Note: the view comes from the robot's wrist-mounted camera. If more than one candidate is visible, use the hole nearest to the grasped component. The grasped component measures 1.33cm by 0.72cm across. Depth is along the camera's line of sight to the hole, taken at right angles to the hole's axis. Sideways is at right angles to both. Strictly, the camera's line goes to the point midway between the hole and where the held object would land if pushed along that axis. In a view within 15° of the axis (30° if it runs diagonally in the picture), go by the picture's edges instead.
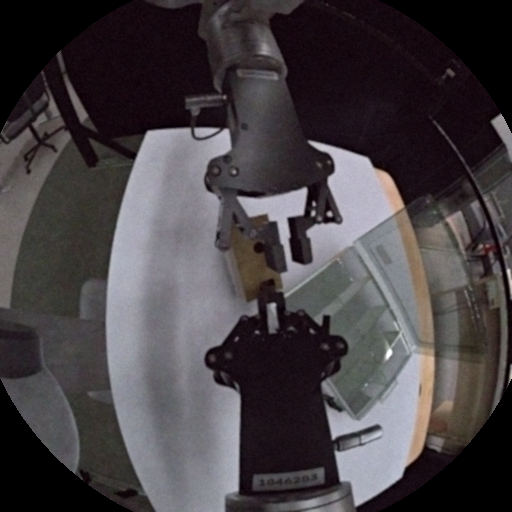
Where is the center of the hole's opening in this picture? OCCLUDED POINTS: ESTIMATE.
[267, 285]
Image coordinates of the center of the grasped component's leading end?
[269, 289]
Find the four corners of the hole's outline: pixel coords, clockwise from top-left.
[258, 283], [273, 277], [275, 287], [261, 293]
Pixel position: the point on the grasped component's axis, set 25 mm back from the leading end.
[271, 302]
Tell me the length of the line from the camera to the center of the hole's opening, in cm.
20.0 cm
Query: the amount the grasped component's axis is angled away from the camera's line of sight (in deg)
27°
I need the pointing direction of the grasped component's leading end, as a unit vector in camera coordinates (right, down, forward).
[0.01, -0.29, 0.96]
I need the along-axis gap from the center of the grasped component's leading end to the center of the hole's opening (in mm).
9.7 mm
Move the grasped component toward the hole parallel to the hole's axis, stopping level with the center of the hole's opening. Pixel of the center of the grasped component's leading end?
[265, 286]
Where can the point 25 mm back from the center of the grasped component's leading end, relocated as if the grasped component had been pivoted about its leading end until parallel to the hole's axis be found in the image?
[282, 295]
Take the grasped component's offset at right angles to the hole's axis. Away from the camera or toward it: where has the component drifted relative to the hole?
Toward it
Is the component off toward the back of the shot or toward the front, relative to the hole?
Toward the front
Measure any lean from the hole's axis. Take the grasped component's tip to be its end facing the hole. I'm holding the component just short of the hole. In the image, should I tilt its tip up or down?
Down
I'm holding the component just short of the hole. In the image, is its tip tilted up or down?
Up
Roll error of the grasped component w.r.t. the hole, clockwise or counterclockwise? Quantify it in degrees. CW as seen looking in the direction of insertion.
Clockwise, 4°
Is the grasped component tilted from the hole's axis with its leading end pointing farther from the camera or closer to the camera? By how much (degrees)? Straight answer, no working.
Farther, 16°
